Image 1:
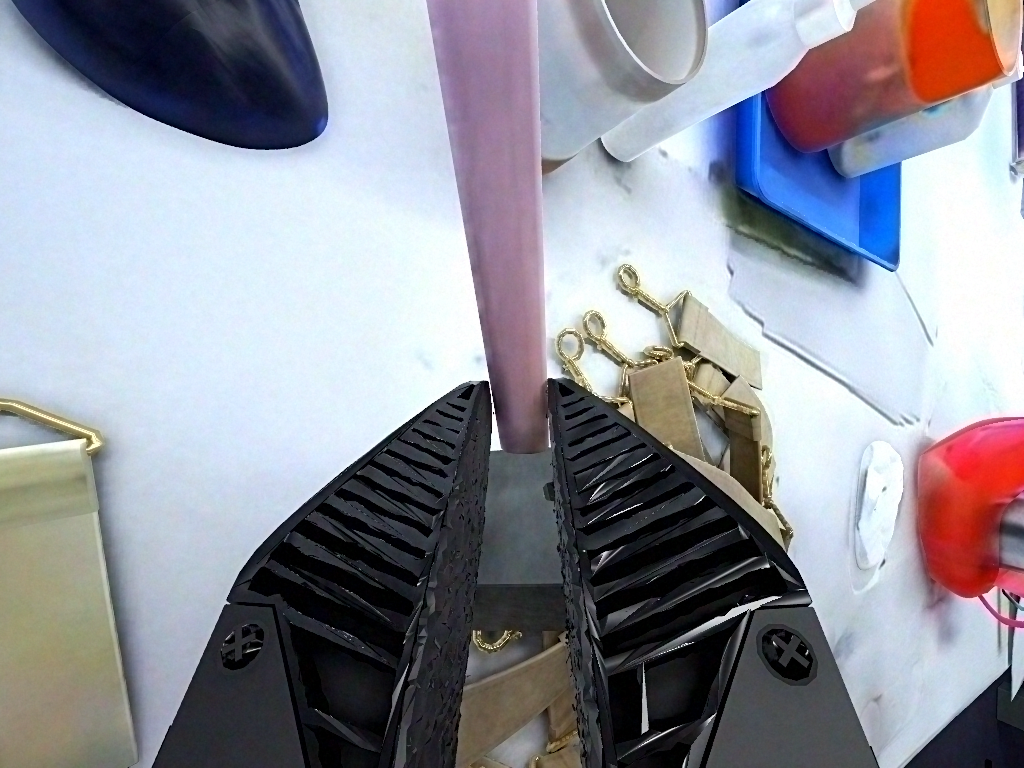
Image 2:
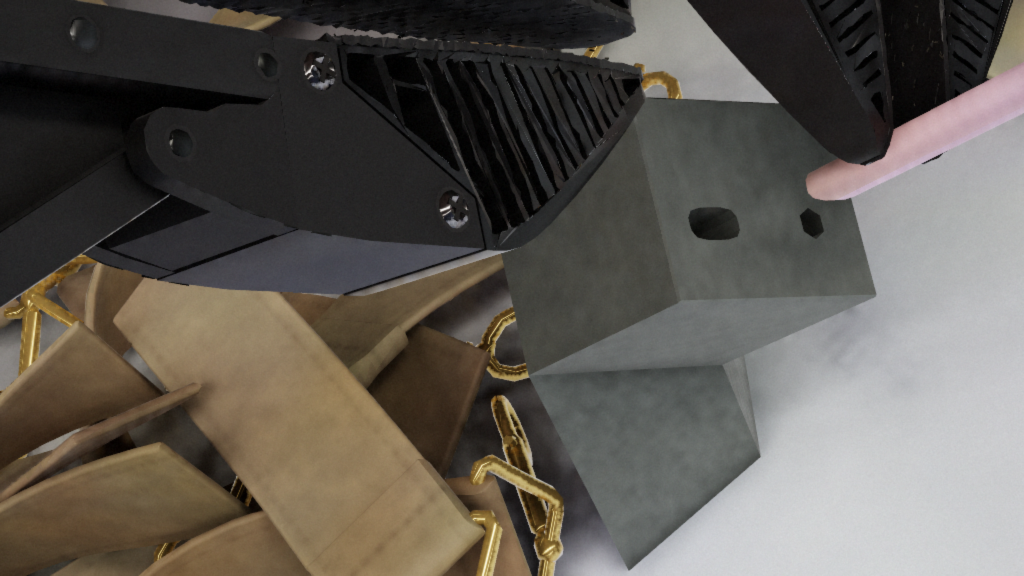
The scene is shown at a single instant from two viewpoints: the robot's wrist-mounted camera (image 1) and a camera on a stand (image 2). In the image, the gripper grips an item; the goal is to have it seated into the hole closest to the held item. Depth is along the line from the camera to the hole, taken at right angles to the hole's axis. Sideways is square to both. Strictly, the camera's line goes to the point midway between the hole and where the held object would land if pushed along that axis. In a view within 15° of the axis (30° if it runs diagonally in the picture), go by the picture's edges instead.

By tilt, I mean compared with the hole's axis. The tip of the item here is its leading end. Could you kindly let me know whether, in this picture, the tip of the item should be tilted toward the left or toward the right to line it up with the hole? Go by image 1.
The tip should be tilted toward the right.
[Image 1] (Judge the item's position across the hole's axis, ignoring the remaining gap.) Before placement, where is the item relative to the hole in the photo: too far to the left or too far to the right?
It's too far to the left.
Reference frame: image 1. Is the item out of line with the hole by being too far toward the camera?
No
